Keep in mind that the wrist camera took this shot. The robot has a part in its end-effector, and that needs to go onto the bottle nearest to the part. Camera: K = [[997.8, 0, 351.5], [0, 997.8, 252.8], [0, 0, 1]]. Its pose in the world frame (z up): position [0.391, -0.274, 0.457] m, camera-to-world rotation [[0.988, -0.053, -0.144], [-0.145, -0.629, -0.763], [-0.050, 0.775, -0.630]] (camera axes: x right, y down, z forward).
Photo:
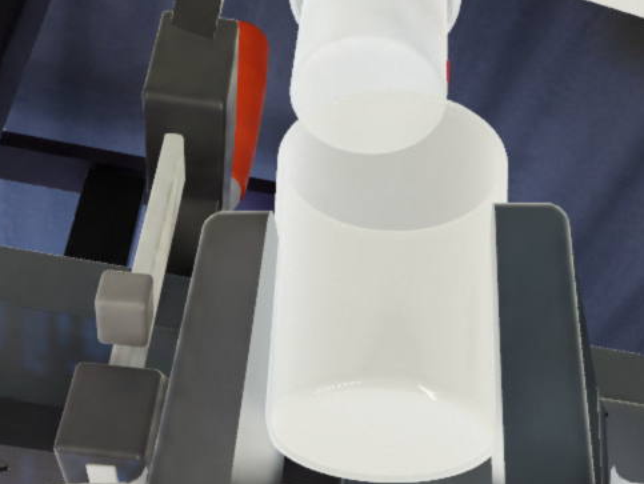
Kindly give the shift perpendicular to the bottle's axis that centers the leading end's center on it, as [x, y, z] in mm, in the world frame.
[-2.5, 3.3, 0.0]
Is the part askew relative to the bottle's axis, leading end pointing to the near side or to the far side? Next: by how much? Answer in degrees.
5 degrees to the near side
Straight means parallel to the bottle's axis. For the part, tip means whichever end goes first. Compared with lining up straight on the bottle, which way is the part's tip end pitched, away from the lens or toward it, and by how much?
Toward the lens, 5°
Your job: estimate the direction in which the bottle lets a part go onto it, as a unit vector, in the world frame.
[0.00, 0.00, -1.00]
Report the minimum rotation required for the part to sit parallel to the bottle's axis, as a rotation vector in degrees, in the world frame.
[-5, 1, 0]
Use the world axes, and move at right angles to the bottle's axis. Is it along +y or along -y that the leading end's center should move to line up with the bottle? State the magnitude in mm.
3.3 mm +y
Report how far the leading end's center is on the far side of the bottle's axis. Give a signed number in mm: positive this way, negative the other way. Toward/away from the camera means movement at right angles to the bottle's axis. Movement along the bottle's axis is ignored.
2.8
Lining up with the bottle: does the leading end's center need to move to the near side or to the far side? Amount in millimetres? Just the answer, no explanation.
2.8 mm to the near side
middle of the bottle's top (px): (367, 102)
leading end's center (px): (392, 168)
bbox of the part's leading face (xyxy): [278, 88, 506, 233]
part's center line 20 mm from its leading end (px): (386, 330)
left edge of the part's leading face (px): (278, 163)
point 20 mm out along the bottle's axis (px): (359, 242)
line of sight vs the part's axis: 51 degrees
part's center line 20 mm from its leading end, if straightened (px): (386, 320)
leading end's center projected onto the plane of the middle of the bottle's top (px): (393, 122)
